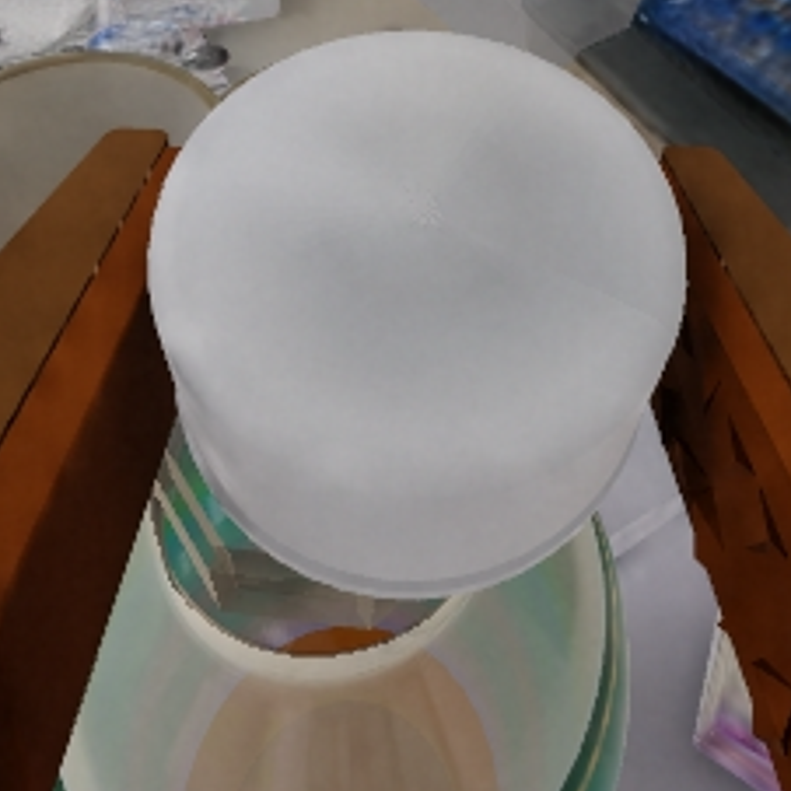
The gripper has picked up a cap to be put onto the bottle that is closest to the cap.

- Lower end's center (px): (413, 342)
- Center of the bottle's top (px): (327, 393)
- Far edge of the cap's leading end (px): (412, 160)
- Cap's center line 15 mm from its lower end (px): (422, 217)
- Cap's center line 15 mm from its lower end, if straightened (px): (426, 201)
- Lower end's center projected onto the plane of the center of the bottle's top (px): (410, 374)

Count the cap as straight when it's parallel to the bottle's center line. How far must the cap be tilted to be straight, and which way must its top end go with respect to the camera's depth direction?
4.2 degrees, top end away from the camera

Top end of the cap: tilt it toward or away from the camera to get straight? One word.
away

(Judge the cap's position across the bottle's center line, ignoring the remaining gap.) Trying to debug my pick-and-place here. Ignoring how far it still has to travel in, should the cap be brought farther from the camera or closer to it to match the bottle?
Closer

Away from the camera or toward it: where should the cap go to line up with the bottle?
Toward it

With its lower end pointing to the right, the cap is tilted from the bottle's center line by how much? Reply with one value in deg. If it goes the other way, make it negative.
0.9

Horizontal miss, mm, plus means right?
6 mm

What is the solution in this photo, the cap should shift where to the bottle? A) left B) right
A
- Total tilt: 4.3°
